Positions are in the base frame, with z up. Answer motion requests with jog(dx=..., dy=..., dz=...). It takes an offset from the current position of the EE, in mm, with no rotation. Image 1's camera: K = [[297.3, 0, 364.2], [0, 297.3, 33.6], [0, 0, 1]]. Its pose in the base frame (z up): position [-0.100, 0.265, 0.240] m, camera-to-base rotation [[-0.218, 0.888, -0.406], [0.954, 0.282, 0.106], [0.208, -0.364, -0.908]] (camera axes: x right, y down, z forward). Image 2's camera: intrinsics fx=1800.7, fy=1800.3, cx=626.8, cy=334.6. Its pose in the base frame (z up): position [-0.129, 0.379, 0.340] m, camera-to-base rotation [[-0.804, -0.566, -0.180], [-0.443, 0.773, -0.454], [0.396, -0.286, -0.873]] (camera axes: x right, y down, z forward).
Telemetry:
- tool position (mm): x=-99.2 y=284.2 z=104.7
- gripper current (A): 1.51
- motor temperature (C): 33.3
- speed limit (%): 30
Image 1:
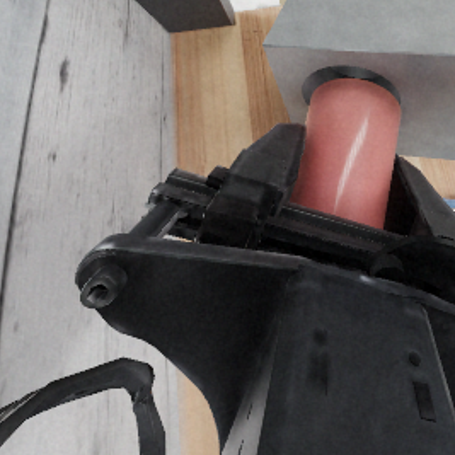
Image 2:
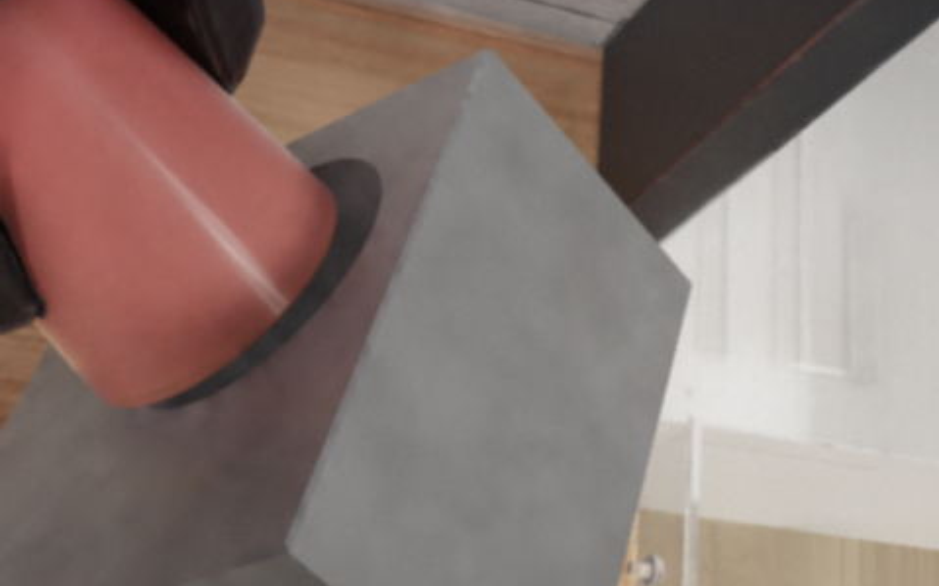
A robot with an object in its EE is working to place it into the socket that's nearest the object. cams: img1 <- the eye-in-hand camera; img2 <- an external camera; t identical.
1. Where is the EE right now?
x=-99.2 y=284.2 z=104.7

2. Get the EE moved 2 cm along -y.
jog(dx=0.0, dy=-20.0, dz=0.0)
